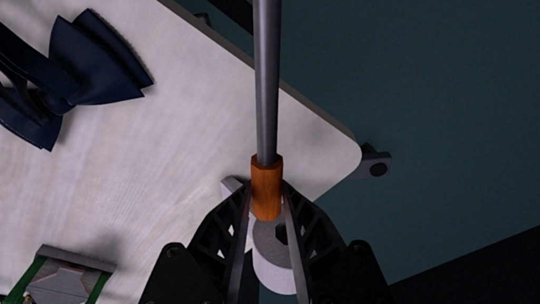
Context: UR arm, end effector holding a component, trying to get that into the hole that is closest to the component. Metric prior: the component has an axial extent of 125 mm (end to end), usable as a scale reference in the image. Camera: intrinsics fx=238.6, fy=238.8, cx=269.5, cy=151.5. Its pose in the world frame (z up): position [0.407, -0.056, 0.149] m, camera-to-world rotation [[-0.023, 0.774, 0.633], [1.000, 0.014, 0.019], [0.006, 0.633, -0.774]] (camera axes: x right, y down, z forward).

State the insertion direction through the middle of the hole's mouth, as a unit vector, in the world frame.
[1.00, 0.00, 0.00]
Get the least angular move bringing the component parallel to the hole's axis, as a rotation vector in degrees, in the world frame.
[0, 4, -1]
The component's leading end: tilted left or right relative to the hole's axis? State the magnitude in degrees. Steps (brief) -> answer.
Leading end at [266, 209]
50 mm back along its center line: [267, 141]
If it were straight, that would be at [268, 145]
The difference has a component of 2.0 px left
At about 2.03 px/mm, that's 2.0 / 2.03 = 1.0 mm
Its rear end leans asin(1.0 / 50) = 1° that way, so its leading end points right
=> 1 deg right
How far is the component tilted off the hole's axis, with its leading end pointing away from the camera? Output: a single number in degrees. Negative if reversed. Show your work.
If it were straight, the component would be seen about 37° from end-on
It's seen about 41° from end-on
Its rear end leans 41 - 37 = 4° away from the camera, so its leading end points towards the camera
=> -4
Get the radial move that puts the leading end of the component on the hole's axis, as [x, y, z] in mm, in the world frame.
[0.0, 16.0, -2.0]
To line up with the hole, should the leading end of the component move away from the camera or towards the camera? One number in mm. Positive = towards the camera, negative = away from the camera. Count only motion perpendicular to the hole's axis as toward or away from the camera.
-3.6
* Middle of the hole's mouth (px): [289, 232]
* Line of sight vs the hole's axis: 33 deg
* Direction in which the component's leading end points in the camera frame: [-0.01, 0.82, 0.58]
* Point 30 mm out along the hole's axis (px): [292, 204]
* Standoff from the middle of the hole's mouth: 27.3 mm
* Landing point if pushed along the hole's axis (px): [266, 234]
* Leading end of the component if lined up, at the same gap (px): [292, 207]
